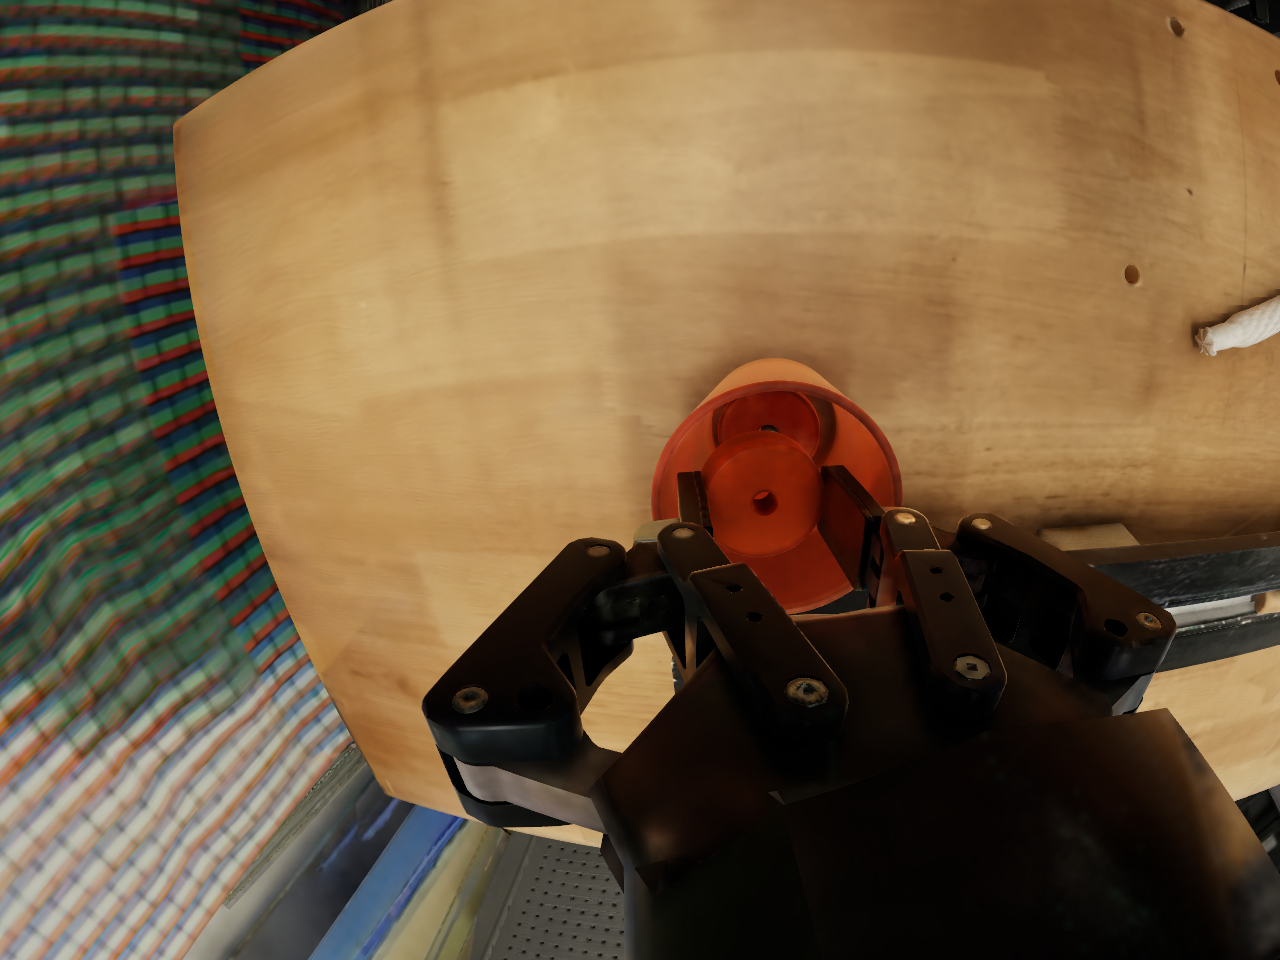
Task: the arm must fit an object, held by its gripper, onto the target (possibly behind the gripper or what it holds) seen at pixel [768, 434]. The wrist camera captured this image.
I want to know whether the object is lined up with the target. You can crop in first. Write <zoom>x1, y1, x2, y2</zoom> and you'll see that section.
<zoom>600, 300, 890, 590</zoom>
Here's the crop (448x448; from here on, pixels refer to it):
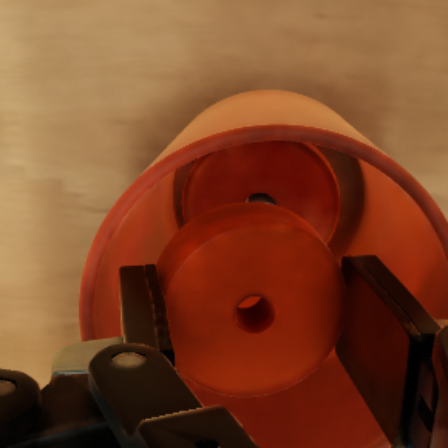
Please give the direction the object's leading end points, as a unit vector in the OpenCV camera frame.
[0.00, -0.38, 0.93]
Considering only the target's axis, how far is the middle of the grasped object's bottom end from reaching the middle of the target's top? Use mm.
37.0 mm
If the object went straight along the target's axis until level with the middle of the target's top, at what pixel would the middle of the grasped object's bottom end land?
(247,224)
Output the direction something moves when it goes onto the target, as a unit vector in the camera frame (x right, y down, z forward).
[0.21, -0.41, 0.89]
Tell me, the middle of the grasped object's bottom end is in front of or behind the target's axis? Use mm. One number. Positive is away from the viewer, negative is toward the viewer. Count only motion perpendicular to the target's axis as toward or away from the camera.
+4.3
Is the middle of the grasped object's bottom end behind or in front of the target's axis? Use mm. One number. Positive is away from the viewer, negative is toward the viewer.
+4.3
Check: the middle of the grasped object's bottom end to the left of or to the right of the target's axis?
Left
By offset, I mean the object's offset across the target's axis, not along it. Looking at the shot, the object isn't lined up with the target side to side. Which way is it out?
Left
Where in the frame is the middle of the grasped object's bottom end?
(244,291)
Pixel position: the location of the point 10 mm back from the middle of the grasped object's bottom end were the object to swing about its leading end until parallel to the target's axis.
(242,313)
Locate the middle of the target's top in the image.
(260,207)
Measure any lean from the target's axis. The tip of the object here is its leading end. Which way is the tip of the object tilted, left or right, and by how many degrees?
Left, 12 degrees
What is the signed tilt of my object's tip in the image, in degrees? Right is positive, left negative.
-12°
